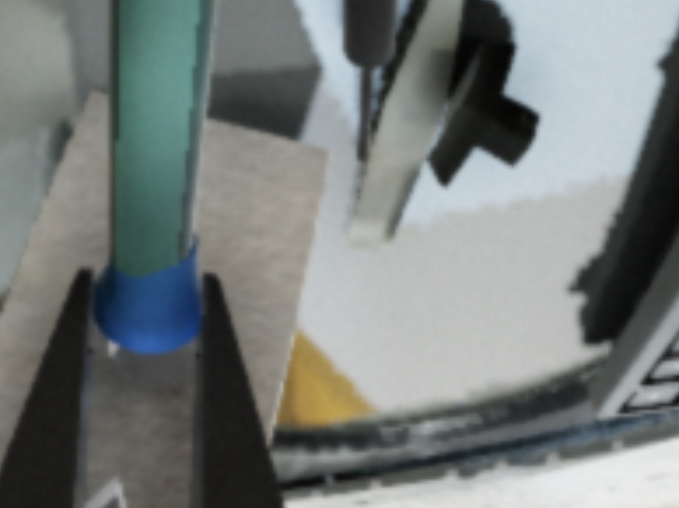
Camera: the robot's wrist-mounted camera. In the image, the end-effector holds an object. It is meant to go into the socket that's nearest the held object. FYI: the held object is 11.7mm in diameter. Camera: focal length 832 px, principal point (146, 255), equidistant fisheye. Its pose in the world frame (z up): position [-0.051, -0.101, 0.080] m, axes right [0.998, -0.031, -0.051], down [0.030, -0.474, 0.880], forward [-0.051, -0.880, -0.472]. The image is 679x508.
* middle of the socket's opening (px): (157, 341)
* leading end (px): (148, 313)
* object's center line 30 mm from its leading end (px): (162, 74)
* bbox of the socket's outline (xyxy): [108, 296, 206, 388]
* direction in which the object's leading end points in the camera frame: [-0.03, 0.67, 0.74]
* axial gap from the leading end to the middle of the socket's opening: 18 mm
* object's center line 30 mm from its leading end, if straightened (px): (163, 142)
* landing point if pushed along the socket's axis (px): (143, 374)
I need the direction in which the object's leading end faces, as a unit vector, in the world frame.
[-0.05, -0.97, 0.24]
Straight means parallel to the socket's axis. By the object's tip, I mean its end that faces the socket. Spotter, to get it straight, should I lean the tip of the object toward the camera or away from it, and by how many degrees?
Away from the camera, 14°
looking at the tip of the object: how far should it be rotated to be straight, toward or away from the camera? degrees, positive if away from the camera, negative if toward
+14°
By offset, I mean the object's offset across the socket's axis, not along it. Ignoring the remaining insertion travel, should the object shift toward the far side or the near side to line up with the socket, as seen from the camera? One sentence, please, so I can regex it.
It should shift toward the far side.
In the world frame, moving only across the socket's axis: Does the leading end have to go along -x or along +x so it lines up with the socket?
+x
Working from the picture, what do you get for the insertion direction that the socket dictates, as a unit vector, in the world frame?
[-0.06, -1.00, 0.00]
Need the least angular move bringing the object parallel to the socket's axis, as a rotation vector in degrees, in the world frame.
[14, -1, -1]
